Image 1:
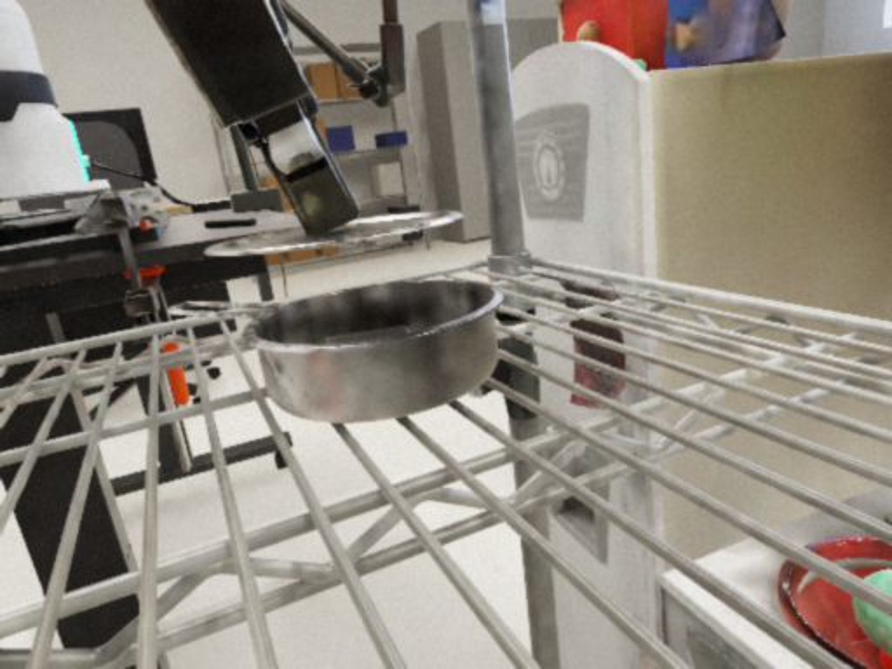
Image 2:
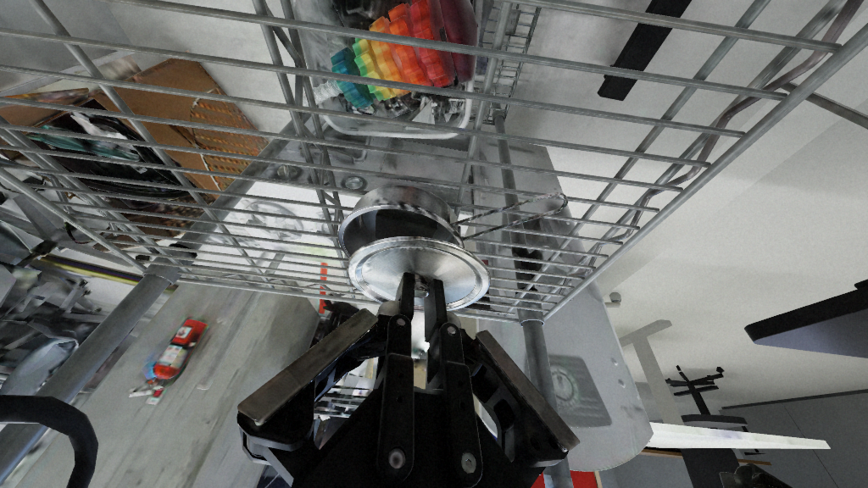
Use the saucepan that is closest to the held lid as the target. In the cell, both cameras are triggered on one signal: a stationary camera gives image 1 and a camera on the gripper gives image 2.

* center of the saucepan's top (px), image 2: [401, 251]
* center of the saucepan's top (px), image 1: [374, 306]
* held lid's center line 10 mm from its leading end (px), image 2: [417, 293]
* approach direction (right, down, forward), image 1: [0.12, 0.95, 0.28]
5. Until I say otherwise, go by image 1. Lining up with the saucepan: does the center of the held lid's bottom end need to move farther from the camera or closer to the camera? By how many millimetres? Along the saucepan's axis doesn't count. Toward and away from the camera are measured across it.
closer, 15 mm
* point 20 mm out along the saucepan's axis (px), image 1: [366, 254]
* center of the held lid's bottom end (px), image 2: [418, 280]
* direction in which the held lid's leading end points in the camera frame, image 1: [0.13, 0.96, 0.26]
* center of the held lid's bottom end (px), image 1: [338, 235]
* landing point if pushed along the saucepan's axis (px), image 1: [349, 301]
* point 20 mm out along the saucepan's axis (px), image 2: [397, 273]
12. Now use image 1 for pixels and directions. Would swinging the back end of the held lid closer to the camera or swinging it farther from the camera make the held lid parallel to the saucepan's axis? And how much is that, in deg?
closer, 1 deg
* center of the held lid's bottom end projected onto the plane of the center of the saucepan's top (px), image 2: [423, 250]
